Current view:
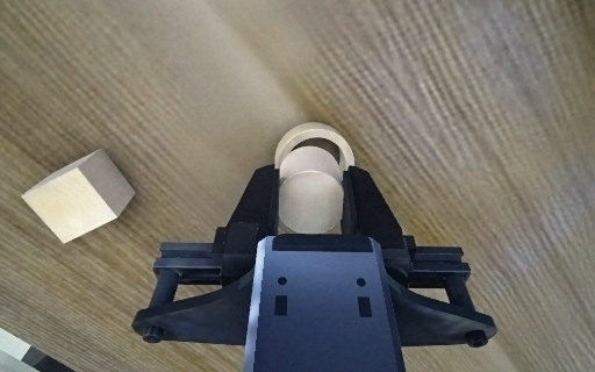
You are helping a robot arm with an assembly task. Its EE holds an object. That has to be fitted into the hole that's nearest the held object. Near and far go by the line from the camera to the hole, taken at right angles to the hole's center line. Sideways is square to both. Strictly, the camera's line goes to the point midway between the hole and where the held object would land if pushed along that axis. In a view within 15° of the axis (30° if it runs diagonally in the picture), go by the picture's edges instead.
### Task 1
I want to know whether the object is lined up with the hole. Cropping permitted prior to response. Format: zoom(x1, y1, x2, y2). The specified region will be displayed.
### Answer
zoom(220, 80, 370, 230)
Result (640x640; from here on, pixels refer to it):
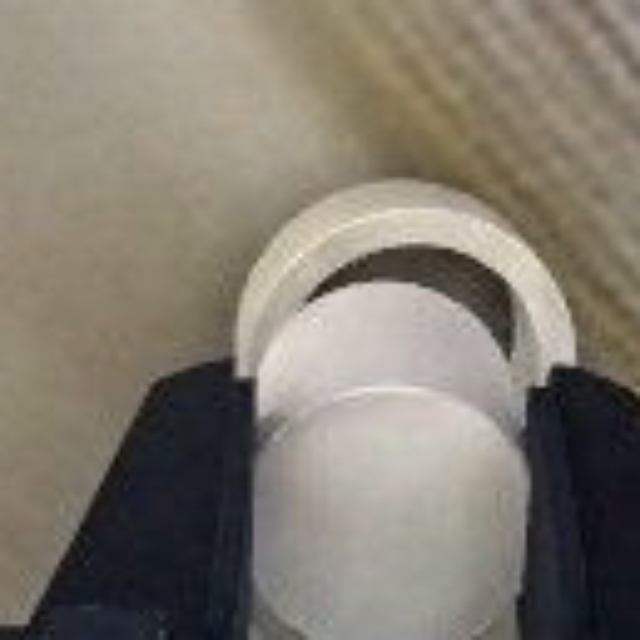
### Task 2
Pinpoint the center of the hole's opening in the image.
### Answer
[410, 374]
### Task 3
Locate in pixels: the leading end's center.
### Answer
[382, 404]
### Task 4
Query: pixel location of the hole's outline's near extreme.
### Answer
[363, 255]
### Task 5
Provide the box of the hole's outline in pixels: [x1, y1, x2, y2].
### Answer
[278, 245, 540, 494]
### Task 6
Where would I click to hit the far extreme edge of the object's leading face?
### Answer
[427, 513]
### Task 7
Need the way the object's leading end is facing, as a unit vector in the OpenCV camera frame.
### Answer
[0.01, -0.41, 0.91]
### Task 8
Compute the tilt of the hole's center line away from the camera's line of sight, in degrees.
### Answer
22.3
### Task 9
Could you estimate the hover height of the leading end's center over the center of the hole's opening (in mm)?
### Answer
16.5
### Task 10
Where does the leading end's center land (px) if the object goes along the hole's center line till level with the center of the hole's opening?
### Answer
[364, 355]
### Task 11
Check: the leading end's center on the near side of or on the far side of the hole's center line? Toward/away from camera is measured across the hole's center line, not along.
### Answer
near side
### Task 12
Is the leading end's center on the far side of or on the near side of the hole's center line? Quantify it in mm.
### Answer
4.6 mm to the near side
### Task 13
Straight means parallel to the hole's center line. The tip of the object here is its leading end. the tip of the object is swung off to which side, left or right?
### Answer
right
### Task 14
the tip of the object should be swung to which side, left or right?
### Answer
left
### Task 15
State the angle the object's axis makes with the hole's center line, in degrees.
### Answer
6.8
